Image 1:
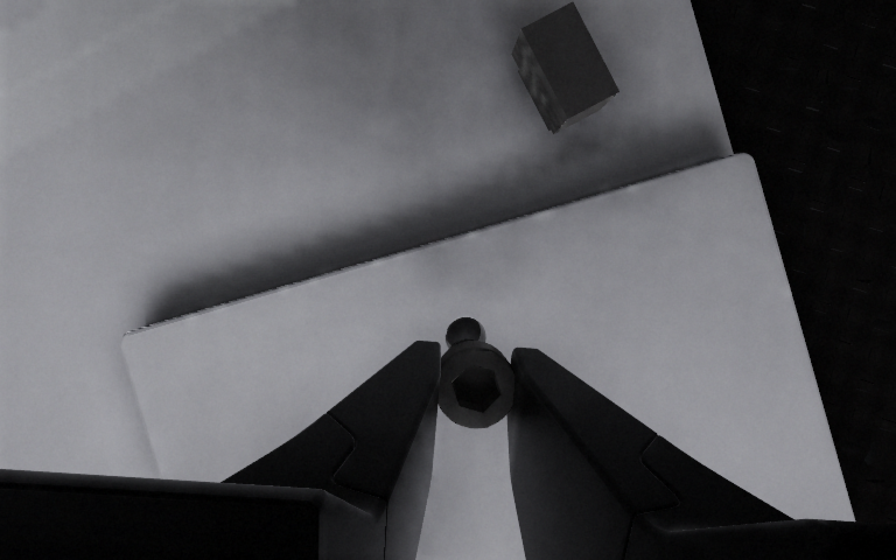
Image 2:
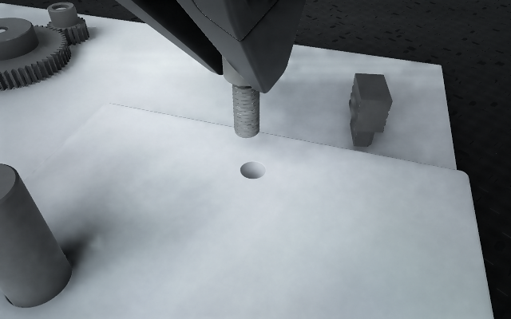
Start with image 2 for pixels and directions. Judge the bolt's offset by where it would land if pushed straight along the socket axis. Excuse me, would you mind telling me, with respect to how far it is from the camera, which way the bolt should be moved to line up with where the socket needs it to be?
Farther from the camera
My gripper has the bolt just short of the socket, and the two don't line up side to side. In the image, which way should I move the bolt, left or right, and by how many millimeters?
Right, 2.2 mm
